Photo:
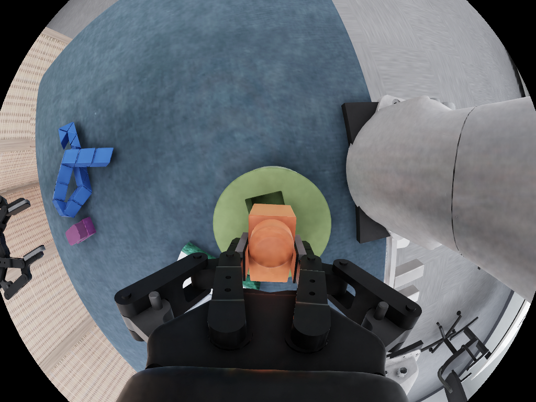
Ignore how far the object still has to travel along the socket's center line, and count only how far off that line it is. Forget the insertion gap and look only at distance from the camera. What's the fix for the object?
Move it toward the camera.

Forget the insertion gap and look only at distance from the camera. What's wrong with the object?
Too far from the camera.

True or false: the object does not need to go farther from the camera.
True

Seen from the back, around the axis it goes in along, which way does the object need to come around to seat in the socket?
Counterclockwise
